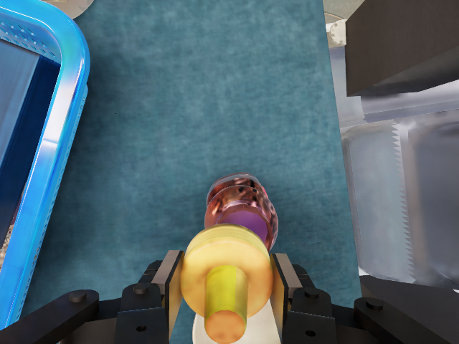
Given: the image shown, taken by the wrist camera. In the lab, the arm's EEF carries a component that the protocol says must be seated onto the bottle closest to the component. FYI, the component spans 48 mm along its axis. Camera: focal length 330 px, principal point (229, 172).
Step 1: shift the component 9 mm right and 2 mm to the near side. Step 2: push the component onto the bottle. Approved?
Not yet. Tilt the component's rear end 8° to the near side, pivoting on its leading end. Then make that move, and slide it straight on.
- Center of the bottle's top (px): (243, 237)
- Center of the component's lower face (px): (227, 261)
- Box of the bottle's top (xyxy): [213, 208, 272, 266]
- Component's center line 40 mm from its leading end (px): (225, 313)
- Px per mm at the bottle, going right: 1.7
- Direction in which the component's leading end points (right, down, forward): [0.01, -0.21, 0.98]
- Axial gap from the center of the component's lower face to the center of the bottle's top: 35 mm
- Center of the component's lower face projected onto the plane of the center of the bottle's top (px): (227, 241)
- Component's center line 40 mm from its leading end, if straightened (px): (226, 298)
